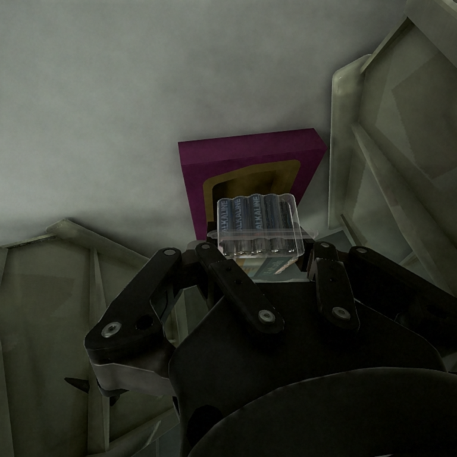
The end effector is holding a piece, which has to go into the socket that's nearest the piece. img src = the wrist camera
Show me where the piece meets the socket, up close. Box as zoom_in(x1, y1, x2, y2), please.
zoom_in(140, 140, 330, 330)
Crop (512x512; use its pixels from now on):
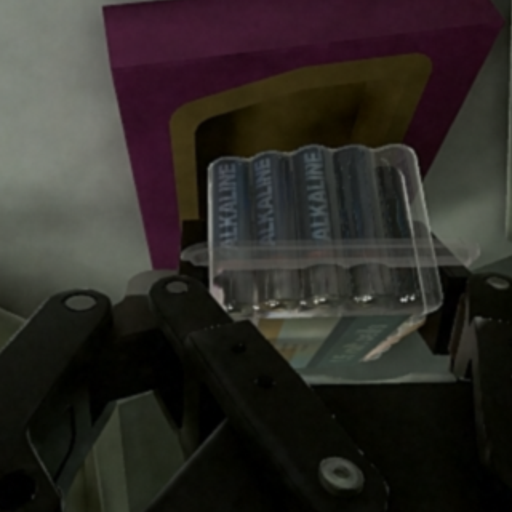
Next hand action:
Swing the piece's tail end 12° right and 4° towards the camera, pivoting on its leading end. Then guide it straight in.
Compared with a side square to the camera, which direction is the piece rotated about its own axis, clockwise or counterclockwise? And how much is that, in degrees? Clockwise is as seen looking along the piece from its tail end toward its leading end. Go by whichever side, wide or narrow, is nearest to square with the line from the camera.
Clockwise, 9°
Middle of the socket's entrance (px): (289, 172)
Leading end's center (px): (298, 202)
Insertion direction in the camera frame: [-0.21, -0.83, 0.51]
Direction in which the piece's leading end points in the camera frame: [-0.03, -0.91, 0.41]
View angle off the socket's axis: 54°
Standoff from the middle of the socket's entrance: 12.4 mm
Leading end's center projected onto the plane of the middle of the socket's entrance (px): (288, 171)
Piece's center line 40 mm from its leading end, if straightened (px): (337, 320)
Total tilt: 13°
